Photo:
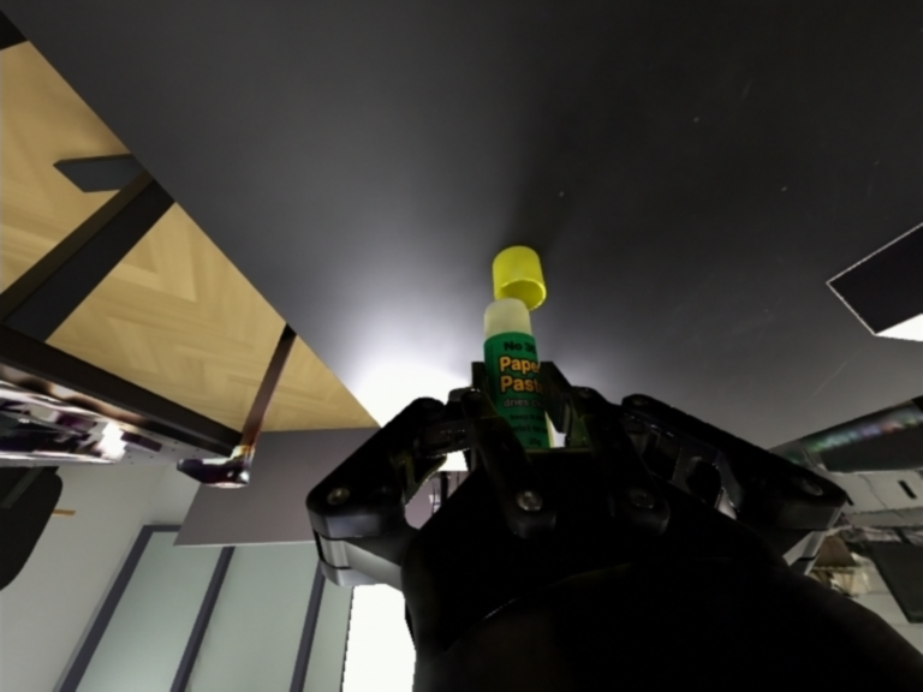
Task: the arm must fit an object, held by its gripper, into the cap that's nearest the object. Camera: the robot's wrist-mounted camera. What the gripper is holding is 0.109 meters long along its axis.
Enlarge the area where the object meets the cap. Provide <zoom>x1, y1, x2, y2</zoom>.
<zoom>350, 230, 600, 480</zoom>
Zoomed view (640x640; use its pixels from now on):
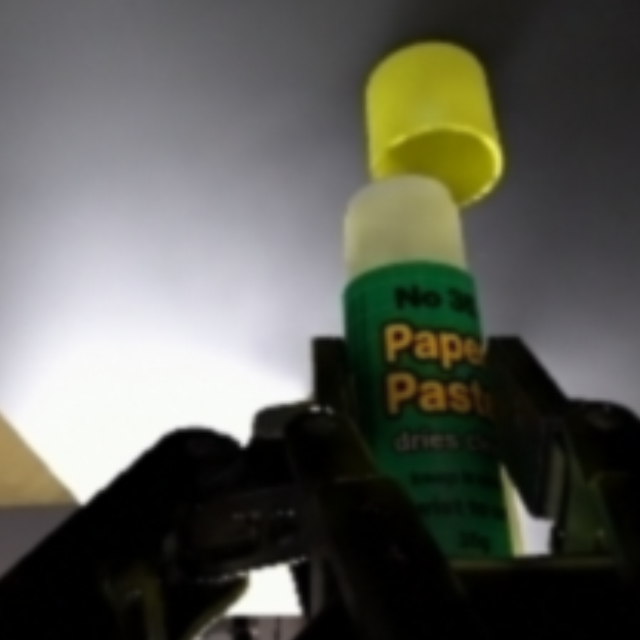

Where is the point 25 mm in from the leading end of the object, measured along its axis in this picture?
[408, 294]

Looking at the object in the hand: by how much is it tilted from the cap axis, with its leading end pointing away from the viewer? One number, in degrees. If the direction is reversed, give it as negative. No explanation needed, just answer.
-7

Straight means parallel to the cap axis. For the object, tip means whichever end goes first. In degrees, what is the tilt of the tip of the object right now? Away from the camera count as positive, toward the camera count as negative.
-7°

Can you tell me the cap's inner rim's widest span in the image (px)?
121

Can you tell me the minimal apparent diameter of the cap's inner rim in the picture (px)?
79

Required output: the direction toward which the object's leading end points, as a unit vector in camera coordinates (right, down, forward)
[-0.02, -0.89, 0.45]

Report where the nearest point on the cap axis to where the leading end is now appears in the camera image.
[437, 182]

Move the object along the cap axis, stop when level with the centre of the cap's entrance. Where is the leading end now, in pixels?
[398, 193]

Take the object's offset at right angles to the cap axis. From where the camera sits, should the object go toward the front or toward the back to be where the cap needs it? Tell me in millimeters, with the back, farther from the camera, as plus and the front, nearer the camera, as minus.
-5.6 mm

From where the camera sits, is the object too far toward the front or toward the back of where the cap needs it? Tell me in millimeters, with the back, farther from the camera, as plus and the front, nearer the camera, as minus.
+5.6 mm

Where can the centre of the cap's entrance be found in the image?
[436, 172]

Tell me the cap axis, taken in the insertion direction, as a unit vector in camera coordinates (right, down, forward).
[0.01, -0.83, 0.55]

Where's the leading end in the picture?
[399, 203]

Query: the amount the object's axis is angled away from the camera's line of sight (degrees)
57

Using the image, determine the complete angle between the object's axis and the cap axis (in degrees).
7
